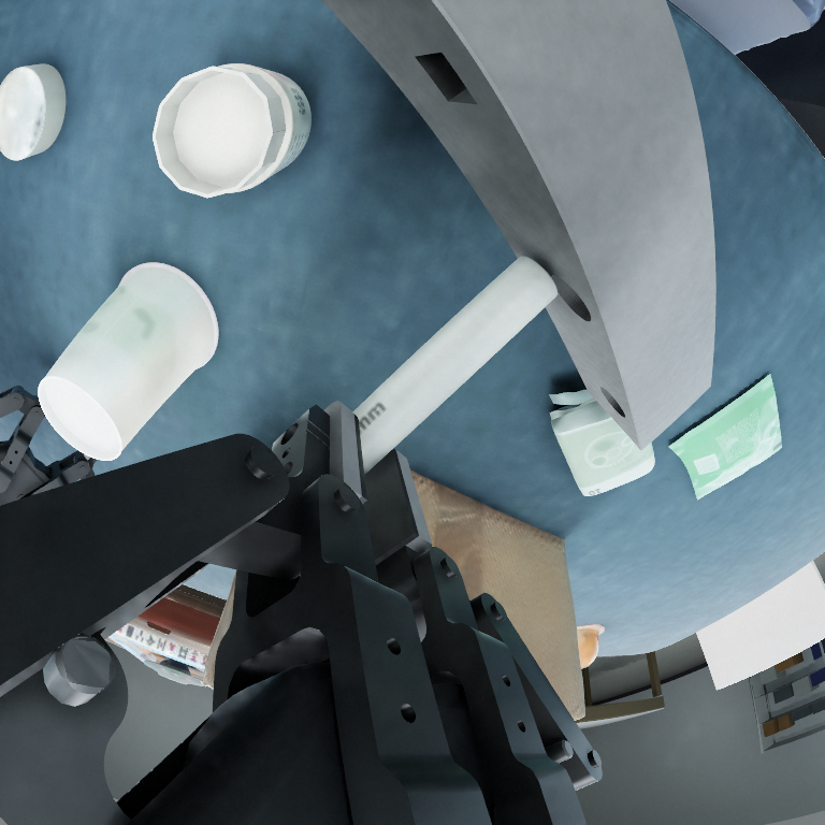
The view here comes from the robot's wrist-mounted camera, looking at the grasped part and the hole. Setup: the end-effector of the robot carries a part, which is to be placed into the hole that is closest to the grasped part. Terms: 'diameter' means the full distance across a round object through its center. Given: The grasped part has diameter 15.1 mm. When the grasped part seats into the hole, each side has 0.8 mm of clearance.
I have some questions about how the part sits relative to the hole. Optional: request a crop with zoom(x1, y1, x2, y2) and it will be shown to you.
zoom(380, 190, 630, 440)
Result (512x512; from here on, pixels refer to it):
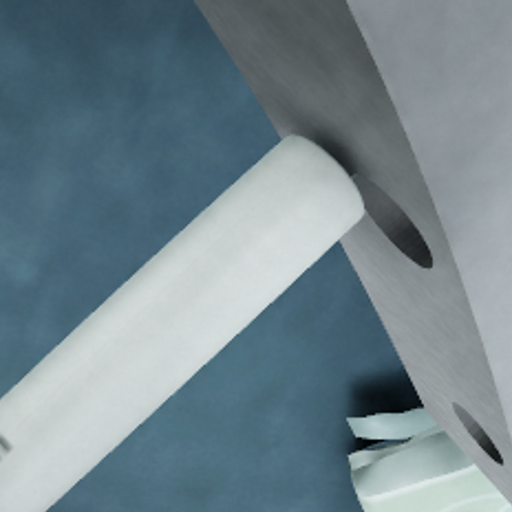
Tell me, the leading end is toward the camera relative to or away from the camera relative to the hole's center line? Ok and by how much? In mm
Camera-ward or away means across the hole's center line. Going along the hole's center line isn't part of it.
0 mm
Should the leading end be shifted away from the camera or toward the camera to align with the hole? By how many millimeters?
0 mm
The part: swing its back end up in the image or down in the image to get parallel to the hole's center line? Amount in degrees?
2.4 degrees up
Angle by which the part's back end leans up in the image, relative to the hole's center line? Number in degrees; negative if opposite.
-2.4
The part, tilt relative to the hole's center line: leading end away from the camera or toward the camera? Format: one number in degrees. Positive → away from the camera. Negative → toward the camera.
6.6
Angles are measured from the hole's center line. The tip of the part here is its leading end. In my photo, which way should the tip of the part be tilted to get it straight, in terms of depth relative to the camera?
Toward the camera
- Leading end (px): [326, 175]
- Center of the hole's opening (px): [391, 221]
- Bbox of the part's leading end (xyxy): [286, 132, 366, 216]
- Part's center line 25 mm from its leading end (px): [196, 294]
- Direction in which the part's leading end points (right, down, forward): [0.73, -0.68, -0.11]
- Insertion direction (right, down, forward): [0.74, -0.63, -0.22]
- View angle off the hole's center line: 75.6 degrees
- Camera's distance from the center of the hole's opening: 11.9 cm
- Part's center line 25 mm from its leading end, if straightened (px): [190, 289]
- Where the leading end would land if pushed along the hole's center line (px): [341, 162]
